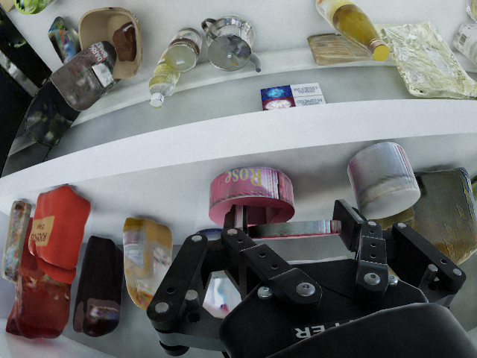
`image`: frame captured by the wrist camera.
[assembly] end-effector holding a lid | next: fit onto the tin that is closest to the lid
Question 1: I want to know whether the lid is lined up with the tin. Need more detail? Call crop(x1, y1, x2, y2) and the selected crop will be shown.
crop(170, 108, 420, 358)
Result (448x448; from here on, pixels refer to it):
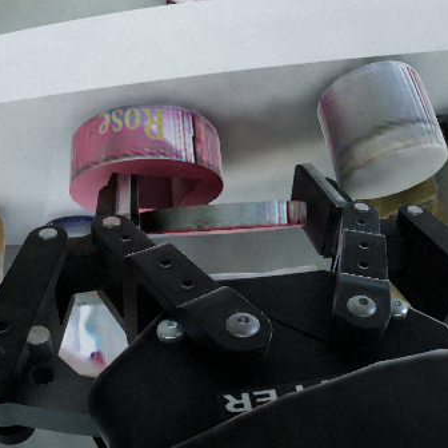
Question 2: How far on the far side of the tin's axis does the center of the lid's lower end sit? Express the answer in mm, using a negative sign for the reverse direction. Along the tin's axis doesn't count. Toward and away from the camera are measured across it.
-8
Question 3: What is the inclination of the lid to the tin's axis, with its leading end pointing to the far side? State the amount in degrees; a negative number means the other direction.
-15
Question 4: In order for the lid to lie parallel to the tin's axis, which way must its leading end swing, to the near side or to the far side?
far side
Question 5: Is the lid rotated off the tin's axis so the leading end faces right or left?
right
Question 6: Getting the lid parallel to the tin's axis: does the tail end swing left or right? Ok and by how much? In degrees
right, 2 degrees
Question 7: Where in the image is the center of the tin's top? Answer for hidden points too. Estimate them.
(146, 193)
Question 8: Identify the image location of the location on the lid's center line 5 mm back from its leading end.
(223, 223)
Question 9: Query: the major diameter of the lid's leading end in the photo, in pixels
167 px
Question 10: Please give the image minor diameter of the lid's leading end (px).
13 px
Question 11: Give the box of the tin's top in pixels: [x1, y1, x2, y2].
[68, 158, 224, 218]
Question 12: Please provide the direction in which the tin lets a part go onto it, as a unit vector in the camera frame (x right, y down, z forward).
[-0.01, -0.85, 0.52]
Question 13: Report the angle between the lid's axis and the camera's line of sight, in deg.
86 degrees
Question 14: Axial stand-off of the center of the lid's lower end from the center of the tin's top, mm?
13 mm
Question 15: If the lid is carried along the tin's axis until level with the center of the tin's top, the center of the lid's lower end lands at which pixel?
(218, 179)
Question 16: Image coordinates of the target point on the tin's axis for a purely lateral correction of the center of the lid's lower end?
(147, 223)
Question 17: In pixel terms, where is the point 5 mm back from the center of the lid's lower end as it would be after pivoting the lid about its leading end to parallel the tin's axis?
(223, 223)
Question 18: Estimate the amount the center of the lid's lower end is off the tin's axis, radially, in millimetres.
31 mm
